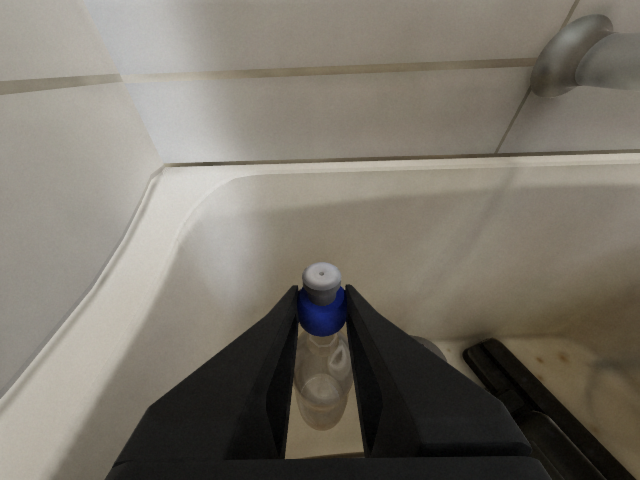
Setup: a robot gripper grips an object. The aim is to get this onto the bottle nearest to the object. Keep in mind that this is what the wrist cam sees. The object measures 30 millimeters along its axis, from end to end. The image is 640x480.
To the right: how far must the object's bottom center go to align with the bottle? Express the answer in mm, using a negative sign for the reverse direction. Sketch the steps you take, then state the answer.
Bottom at (322, 313), bottle at (322, 332)
Gap along the axis ≈ 42.3 mm
Pushed straight on, it lands at (321, 346)
Its miss has a component of 0.8 px to the left
Scale that way ≈ 1.44 px/mm
Offset = 0.8 / 1.44 = 0.6 mm
=> 0.6
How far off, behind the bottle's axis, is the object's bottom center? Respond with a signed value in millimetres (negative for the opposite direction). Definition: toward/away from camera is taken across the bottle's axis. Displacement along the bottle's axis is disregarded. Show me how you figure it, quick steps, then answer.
Bottom at (322, 313), bottle at (322, 332)
Gap along the axis ≈ 42.3 mm
Pushed straight on, it lands at (321, 346)
Its miss has a component of 14.0 px toward the viewer
Scale that way ≈ 1.46 px/mm
Offset = 14.0 / 1.46 = 9.6 mm
=> -9.6
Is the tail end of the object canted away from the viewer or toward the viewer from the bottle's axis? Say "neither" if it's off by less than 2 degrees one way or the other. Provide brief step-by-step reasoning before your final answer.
If it were straight, the object would be seen about 30° from end-on
It's seen about 36° from end-on
Its tail end leans 36 - 30 = 6° away from the viewer, so its bottom points toward the viewer
=> Away
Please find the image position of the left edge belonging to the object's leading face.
(298, 313)
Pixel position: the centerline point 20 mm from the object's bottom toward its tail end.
(321, 288)
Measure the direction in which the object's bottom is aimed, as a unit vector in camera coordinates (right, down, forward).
[0.02, 0.82, 0.57]
